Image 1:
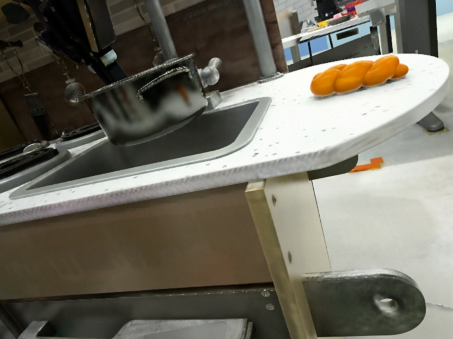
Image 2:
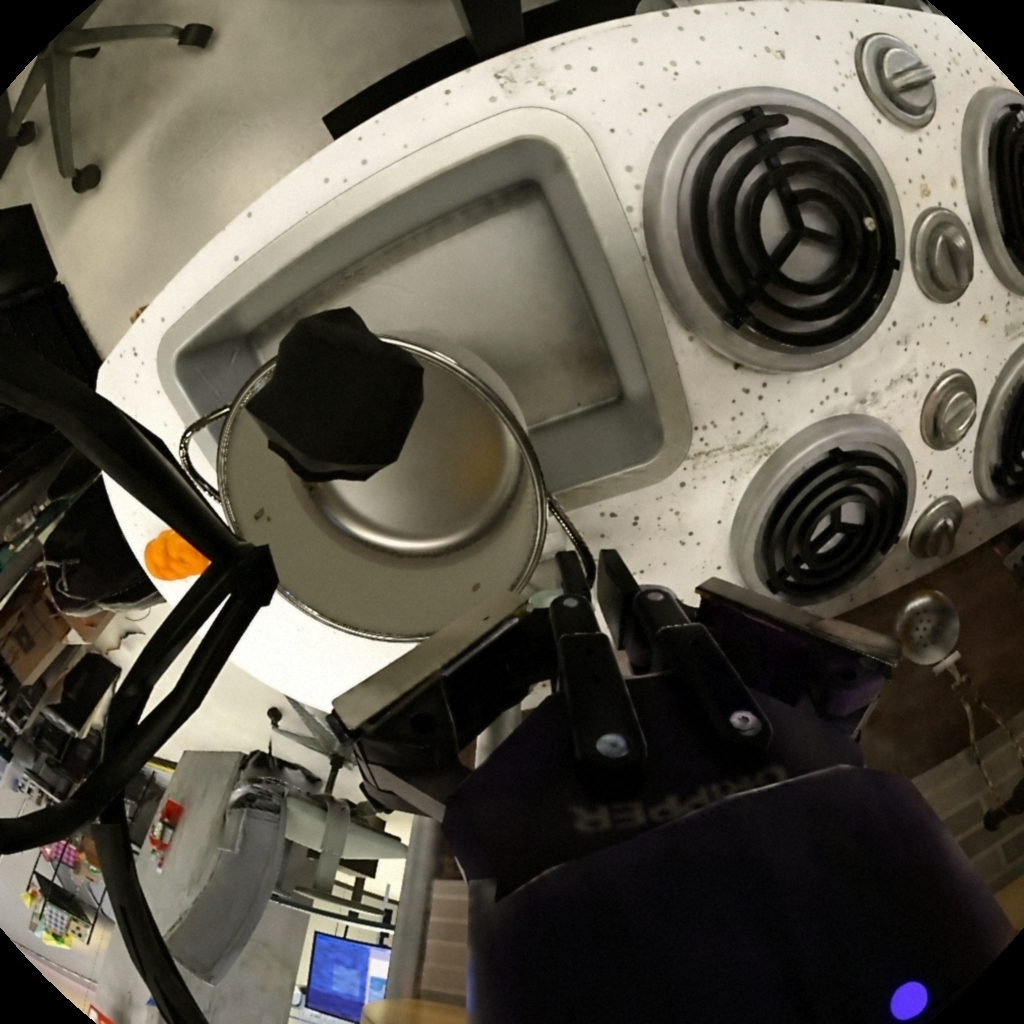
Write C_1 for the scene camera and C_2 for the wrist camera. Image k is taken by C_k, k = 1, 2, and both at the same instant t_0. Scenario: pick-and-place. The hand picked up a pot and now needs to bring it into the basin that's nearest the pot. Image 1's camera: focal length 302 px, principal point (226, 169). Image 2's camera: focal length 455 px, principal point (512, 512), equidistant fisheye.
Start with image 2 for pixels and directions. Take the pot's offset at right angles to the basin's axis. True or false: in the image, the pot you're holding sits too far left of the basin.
False
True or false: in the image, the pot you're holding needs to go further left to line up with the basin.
True
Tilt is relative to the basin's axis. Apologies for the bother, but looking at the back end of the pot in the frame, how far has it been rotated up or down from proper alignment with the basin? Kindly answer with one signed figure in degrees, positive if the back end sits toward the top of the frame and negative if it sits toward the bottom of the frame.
+4°
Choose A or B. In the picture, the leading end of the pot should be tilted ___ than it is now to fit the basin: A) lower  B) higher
B
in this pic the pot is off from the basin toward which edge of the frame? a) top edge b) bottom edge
b
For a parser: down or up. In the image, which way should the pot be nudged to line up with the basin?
up
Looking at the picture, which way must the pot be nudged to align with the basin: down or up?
Up
